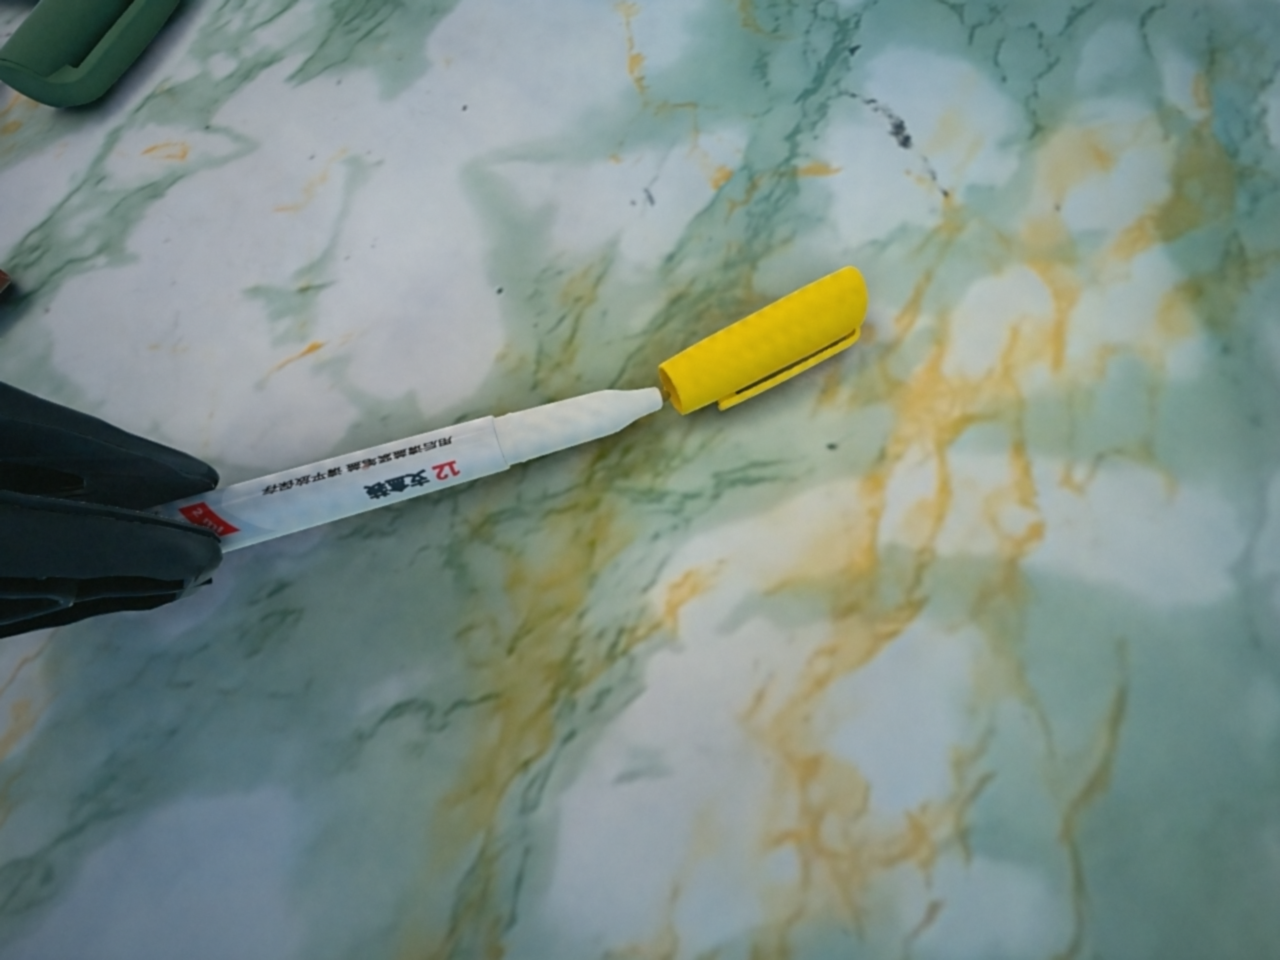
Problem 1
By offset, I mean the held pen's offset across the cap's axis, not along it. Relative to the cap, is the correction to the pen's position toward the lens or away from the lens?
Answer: Away from the lens
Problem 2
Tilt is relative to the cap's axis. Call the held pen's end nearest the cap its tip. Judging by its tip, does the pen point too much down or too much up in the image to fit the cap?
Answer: down
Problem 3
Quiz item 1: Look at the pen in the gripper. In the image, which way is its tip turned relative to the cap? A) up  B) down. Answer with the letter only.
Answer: B
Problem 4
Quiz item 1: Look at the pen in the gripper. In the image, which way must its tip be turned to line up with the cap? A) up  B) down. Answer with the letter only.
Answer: A
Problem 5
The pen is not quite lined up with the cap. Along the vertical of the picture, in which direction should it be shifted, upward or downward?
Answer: Upward
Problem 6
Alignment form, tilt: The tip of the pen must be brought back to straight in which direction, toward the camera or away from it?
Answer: The tip must be brought back 3.3° toward the camera.
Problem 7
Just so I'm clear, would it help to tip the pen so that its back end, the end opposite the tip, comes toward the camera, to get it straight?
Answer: No
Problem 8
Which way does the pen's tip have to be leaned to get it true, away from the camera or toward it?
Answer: Toward
